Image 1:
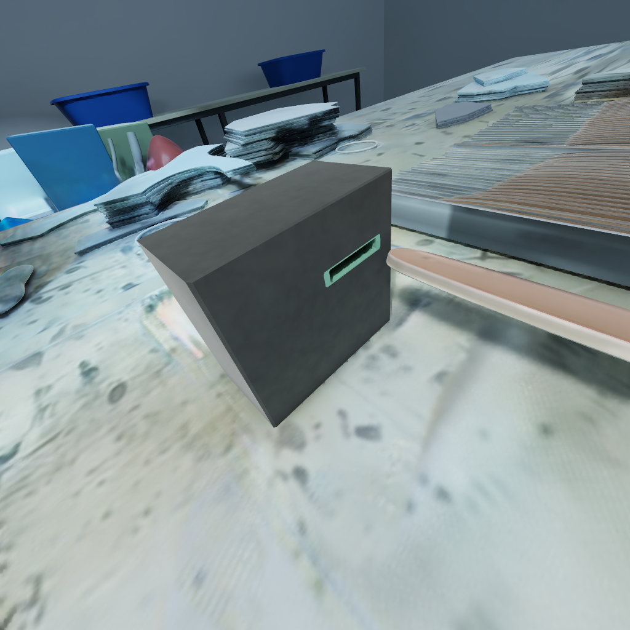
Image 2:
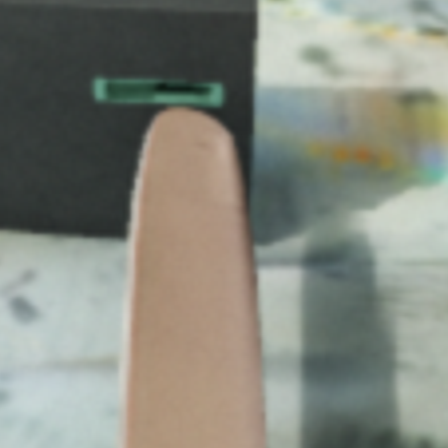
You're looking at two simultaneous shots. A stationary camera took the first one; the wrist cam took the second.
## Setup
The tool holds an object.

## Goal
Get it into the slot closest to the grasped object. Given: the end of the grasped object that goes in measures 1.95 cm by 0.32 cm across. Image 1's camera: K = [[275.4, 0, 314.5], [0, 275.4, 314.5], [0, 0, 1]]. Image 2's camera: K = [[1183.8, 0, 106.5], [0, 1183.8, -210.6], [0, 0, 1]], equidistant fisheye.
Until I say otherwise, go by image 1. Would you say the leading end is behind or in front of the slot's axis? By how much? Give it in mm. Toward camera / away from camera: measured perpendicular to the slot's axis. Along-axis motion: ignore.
5 mm behind
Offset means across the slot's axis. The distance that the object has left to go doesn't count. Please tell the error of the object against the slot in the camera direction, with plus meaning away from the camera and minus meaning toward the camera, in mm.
+5 mm
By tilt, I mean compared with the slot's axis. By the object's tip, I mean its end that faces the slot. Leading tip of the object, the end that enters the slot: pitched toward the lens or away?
Toward the lens
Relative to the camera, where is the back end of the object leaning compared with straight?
Away from the camera
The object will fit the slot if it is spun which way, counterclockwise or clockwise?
counterclockwise
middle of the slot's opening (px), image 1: (354, 259)
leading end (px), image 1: (392, 254)
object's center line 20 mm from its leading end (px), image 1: (464, 278)
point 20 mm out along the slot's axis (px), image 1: (416, 282)
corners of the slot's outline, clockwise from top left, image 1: (328, 270), (376, 237), (376, 249), (330, 283)
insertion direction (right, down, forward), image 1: [-0.68, -0.41, 0.61]
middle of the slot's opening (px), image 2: (158, 92)
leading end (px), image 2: (191, 116)
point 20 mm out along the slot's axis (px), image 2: (147, 156)
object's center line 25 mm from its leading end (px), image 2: (192, 212)
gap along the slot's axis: 8 mm
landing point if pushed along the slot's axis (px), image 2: (194, 91)
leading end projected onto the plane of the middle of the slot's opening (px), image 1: (369, 247)
